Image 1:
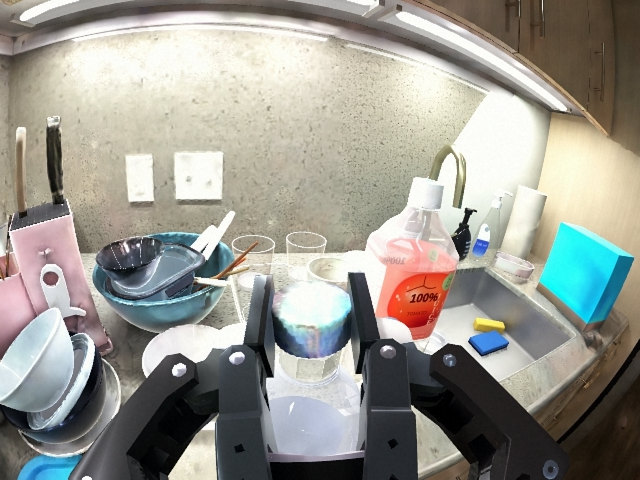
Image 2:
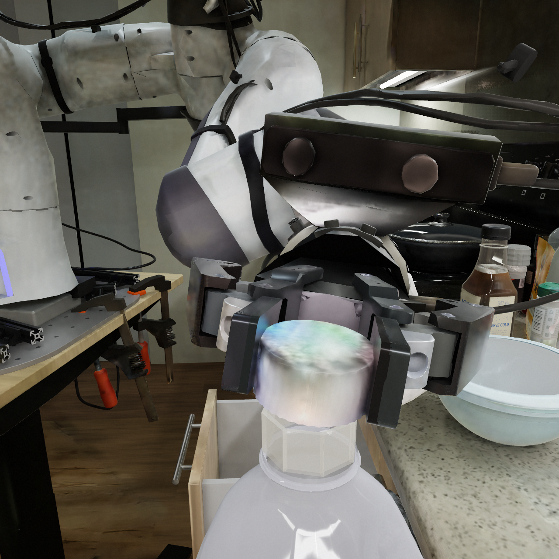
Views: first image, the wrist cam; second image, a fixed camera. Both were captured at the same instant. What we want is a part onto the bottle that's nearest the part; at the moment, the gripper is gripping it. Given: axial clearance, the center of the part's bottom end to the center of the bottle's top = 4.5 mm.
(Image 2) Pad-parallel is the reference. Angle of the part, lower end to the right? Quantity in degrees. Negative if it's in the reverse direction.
1
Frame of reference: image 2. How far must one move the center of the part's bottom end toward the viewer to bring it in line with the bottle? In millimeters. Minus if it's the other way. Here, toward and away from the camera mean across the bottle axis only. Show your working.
Image 2: lower end at (311, 392), bottle at (310, 407)
Image 1: lower end at (311, 331), bottle at (311, 338)
Let g be the gap along the axis, d the offset away from image 2's camera, and s the offset to the right in image 2
s ≈ 0.3 mm
In image 2 it looks 4.1 mm out along the axis: 0.86 g + 0.51 d = 4.1
In image 1 it looks 3.0 mm out along the axis: 0.74 g - 0.66 d - 0.15 s = 3.0
Solving: g = 4.5 mm, d = 0.4 mm
Answer: 0.4
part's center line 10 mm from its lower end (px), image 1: (311, 312)
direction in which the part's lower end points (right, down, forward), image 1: [0.01, 0.93, 0.37]
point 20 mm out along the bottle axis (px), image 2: (310, 343)
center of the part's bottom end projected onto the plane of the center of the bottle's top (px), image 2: (311, 406)
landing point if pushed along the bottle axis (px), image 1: (310, 338)
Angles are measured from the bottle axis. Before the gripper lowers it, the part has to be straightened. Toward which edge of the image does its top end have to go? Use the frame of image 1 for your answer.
Right
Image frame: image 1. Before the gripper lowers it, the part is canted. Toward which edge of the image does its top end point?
Left
